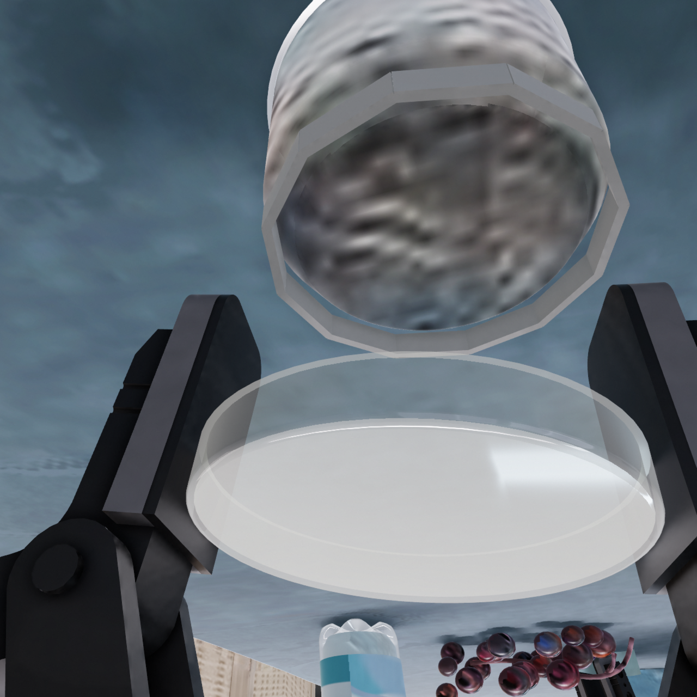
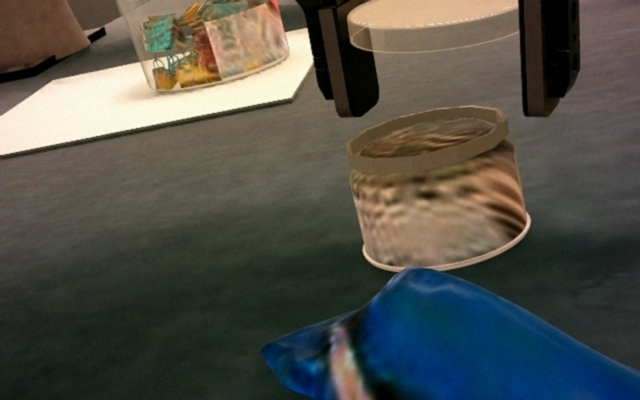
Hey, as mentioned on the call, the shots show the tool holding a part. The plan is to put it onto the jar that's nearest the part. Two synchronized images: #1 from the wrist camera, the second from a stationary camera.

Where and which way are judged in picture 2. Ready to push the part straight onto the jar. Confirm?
No. Swing the part's back end 5 degrees left and 3 degrees to the far side, pivoting on its leading end. Shift the part 11.7 mm left and 10.6 mm to the near side. Then push it straight on.
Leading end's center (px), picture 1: (414, 482)
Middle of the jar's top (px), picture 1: (440, 252)
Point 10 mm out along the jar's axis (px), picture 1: (448, 303)
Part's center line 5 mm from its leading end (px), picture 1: (414, 518)
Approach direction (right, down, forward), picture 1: [-0.02, -0.79, 0.61]
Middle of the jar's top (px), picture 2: (424, 131)
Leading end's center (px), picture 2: (441, 27)
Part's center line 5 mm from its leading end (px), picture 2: (439, 12)
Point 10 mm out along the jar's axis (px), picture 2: (418, 101)
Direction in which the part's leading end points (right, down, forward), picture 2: [0.14, 0.92, 0.35]
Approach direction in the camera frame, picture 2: [0.22, 0.93, 0.30]
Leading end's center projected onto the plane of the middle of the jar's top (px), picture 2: (458, 115)
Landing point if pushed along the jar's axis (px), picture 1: (399, 319)

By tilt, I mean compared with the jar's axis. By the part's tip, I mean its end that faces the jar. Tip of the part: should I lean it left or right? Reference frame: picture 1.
Left.
